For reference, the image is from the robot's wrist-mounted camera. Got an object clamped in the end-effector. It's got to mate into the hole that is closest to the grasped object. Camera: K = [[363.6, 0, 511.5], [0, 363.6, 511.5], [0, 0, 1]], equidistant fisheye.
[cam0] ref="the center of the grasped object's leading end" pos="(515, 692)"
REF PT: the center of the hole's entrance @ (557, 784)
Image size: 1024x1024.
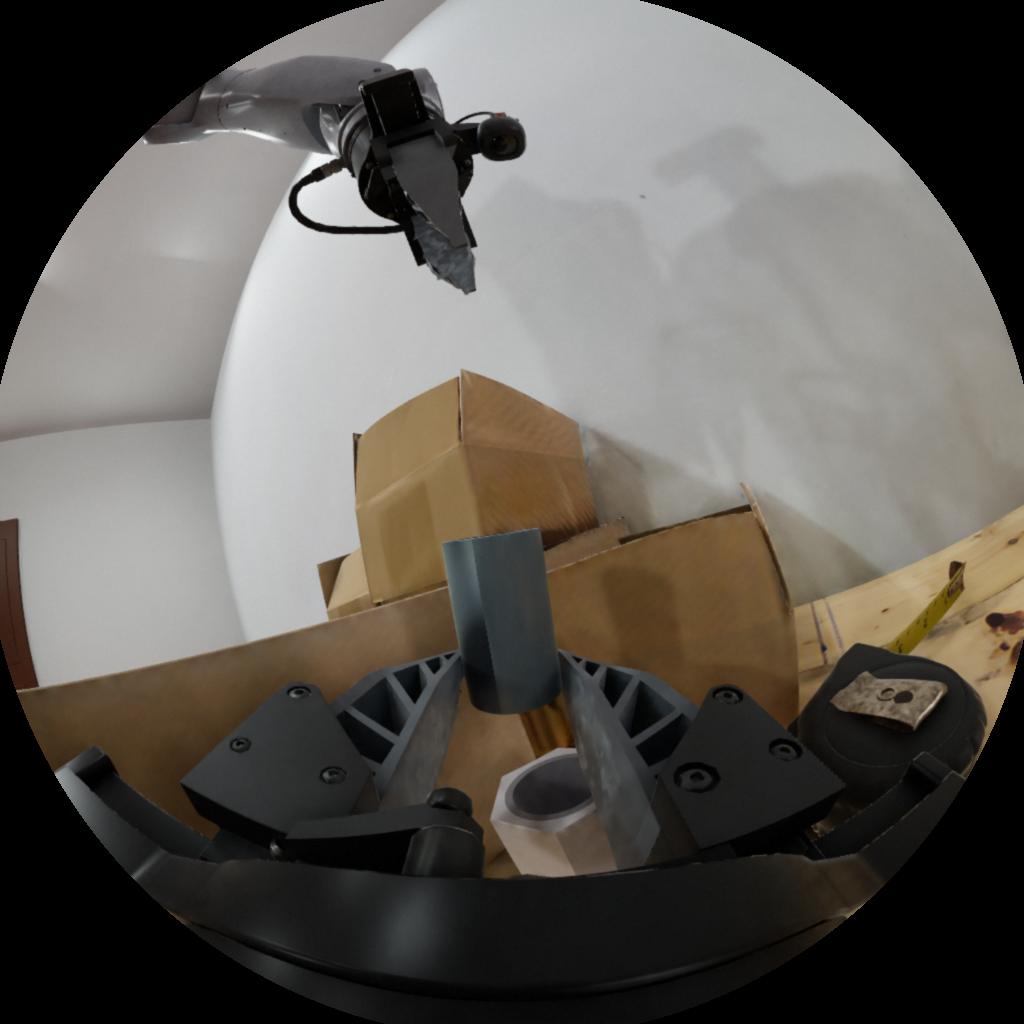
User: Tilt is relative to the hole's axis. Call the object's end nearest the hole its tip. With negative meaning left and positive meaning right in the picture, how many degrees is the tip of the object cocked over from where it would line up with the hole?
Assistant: -10°
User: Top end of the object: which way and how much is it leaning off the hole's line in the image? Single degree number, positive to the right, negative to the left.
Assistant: 10°
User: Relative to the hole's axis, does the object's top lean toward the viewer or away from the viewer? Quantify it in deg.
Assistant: 6 deg toward
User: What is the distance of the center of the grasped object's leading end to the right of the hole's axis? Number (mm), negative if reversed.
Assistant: -1
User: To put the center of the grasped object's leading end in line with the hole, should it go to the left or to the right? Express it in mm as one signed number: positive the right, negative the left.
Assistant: 1
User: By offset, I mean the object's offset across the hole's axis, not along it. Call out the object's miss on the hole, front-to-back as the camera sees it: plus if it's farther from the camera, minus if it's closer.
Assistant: +4 mm
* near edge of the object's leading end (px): (522, 713)
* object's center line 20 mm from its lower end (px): (505, 631)
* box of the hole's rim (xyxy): [512, 757, 603, 814]
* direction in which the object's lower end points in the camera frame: [0.15, 0.99, -0.04]
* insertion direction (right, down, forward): [0.33, 0.94, -0.12]
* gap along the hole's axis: 35 mm
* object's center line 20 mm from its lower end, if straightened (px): (493, 632)
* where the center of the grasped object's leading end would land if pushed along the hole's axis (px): (550, 779)
